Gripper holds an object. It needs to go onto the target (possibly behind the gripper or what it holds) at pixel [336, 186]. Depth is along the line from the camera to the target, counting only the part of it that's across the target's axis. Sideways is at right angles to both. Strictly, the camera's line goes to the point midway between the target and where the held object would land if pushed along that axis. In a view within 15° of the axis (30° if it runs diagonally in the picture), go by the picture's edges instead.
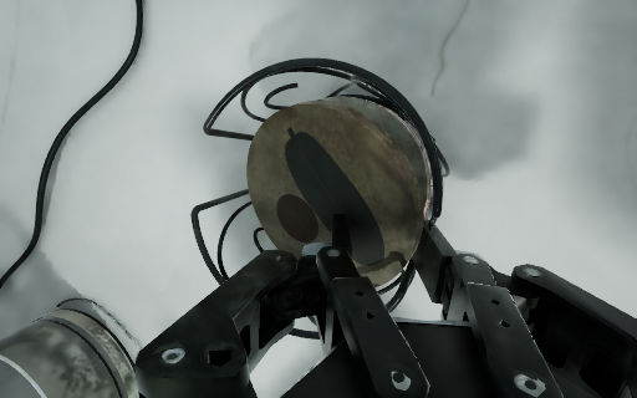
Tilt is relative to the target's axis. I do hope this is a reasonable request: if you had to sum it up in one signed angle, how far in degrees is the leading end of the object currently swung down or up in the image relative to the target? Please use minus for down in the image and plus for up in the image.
+6°
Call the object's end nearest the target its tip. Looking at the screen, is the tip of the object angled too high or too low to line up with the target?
Too high
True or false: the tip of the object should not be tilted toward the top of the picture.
True
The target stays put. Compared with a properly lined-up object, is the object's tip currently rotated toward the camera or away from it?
The tip is rotated 21° toward the camera.
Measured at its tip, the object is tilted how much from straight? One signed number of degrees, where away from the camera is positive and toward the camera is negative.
-21°
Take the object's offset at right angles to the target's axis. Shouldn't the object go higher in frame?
Yes
